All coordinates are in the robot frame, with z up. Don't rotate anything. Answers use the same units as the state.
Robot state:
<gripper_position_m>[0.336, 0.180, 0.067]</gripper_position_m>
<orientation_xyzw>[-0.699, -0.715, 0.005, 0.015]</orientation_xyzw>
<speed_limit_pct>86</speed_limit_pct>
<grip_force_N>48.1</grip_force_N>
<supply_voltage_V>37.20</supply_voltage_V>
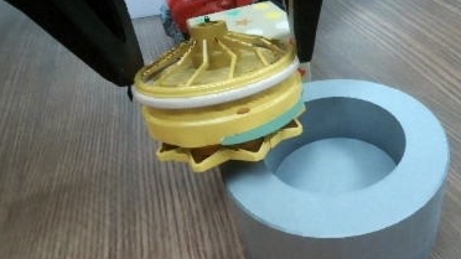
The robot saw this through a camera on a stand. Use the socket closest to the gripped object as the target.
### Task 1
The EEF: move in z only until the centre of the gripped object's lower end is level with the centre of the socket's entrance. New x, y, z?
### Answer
[0.336, 0.180, 0.057]
